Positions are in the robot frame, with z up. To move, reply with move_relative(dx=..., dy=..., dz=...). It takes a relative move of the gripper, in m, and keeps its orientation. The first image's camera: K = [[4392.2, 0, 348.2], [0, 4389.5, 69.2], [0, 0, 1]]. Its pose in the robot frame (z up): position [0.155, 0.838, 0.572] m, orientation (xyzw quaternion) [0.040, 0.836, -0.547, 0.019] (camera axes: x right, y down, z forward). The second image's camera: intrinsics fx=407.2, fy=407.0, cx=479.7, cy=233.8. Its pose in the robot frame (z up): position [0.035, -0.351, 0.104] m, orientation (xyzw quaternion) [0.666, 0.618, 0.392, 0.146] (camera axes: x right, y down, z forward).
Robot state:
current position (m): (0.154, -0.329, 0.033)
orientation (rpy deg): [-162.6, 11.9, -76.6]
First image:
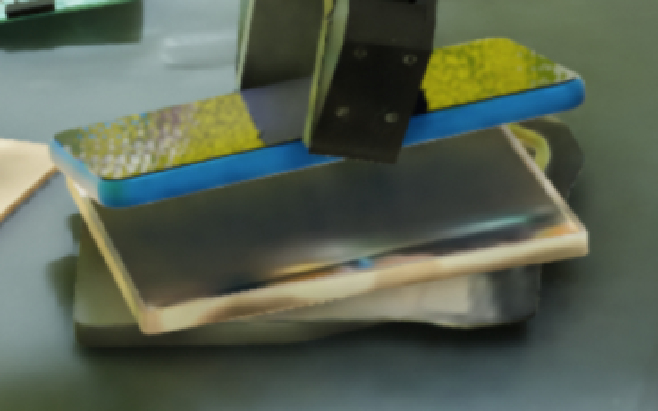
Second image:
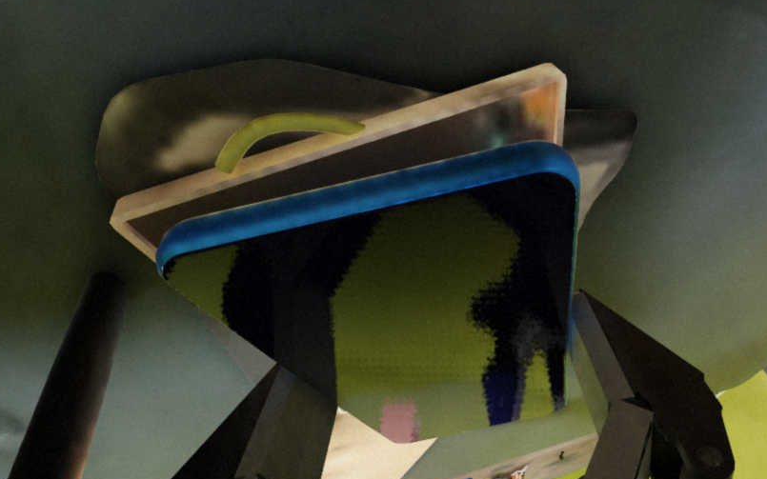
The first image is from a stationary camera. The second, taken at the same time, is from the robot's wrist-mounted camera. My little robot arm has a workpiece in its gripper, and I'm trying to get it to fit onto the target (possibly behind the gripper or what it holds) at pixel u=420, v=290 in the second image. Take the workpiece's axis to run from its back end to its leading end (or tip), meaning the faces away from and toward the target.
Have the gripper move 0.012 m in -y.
move_relative(dx=0.000, dy=-0.012, dz=0.000)

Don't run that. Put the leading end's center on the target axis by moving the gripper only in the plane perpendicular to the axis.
move_relative(dx=0.000, dy=-0.001, dz=0.000)
